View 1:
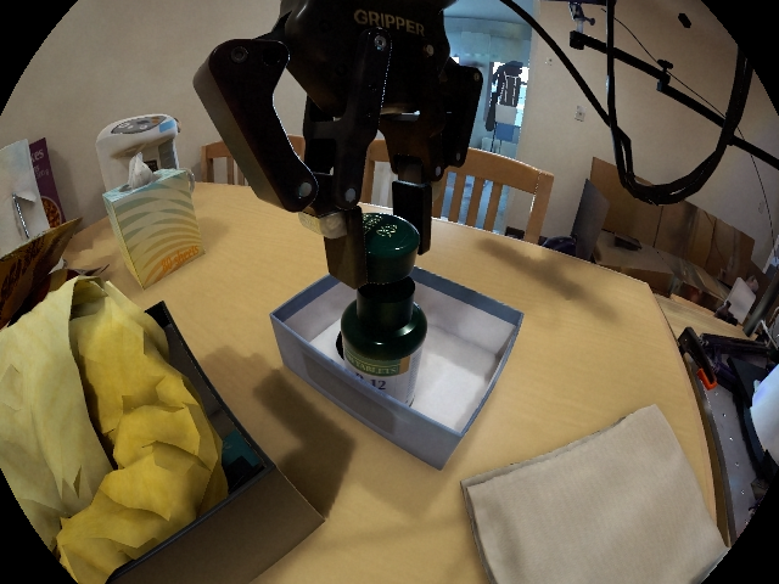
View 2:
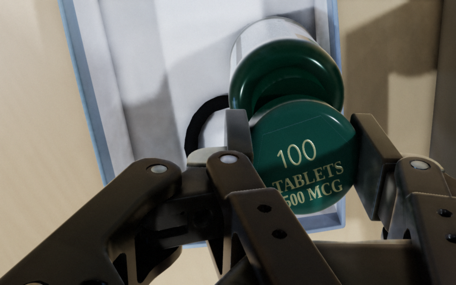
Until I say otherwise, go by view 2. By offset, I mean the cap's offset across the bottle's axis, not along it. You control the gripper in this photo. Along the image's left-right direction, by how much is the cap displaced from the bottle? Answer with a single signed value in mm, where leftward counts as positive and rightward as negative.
+3 mm
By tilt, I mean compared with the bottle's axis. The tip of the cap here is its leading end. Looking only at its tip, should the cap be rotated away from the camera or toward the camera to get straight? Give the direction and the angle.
Toward the camera, 6°
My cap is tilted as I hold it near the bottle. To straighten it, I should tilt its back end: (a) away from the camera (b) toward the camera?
a
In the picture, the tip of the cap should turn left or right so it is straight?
right
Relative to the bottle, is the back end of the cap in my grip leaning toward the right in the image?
Yes
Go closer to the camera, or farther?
Closer.
